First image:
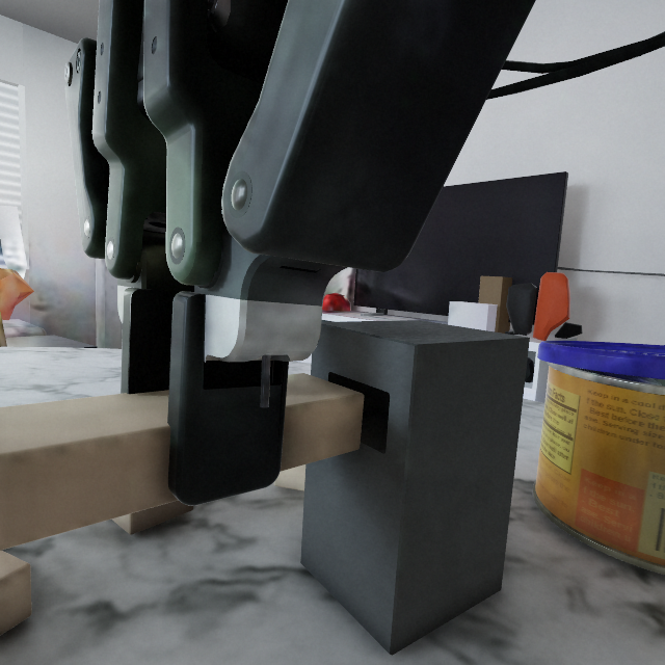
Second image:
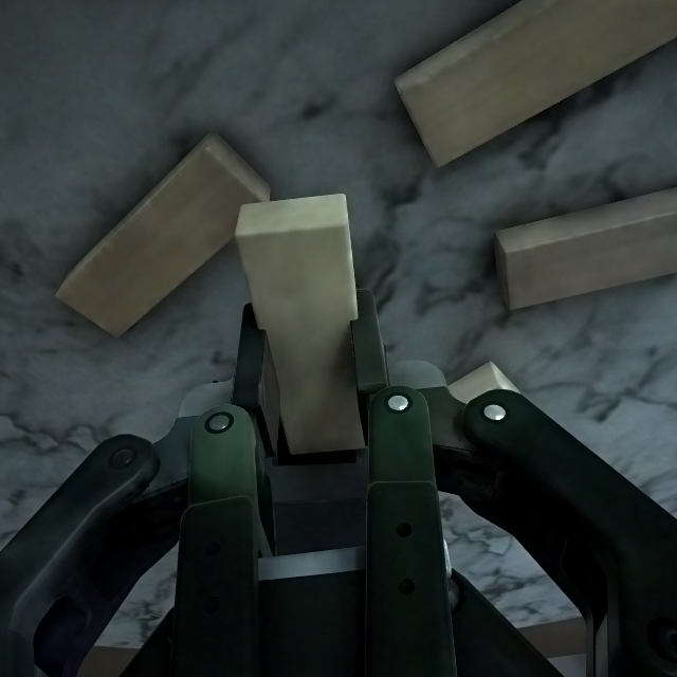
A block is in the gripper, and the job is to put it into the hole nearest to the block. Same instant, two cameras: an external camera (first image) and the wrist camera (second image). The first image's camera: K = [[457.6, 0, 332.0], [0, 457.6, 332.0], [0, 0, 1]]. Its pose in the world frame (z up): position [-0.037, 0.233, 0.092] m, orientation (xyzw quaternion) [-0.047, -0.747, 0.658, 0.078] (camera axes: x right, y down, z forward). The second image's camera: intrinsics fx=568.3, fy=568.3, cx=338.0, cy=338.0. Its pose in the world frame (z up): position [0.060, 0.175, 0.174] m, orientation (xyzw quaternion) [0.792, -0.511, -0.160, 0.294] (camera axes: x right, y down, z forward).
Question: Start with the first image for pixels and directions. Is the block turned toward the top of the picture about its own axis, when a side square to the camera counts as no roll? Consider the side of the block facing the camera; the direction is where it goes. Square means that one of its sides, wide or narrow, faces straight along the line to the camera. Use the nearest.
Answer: no
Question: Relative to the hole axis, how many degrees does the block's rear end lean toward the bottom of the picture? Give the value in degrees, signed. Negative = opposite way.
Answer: 1
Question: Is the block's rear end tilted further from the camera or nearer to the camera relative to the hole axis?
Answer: nearer
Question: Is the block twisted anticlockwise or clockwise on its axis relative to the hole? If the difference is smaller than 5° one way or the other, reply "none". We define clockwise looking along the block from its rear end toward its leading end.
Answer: none
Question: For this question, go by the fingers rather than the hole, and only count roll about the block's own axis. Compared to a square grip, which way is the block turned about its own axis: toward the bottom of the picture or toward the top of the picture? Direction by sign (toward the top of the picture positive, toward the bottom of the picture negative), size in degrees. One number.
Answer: -1
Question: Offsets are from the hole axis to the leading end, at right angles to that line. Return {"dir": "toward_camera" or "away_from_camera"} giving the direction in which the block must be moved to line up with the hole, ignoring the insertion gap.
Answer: {"dir": "toward_camera"}
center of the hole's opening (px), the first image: [354, 409]
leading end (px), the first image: [330, 408]
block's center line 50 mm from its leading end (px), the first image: [140, 444]
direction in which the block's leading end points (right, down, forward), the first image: [0.75, -0.03, 0.66]
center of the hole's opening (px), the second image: [314, 444]
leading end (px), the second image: [330, 433]
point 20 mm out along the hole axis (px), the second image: [311, 399]
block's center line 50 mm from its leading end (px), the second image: [307, 303]
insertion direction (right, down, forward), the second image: [0.01, 0.78, 0.63]
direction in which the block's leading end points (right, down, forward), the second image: [0.11, 0.76, 0.64]
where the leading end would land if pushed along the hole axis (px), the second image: [331, 442]
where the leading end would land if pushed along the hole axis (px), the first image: [342, 406]
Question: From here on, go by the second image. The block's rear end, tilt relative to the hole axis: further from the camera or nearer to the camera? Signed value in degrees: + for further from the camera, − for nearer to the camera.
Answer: -1
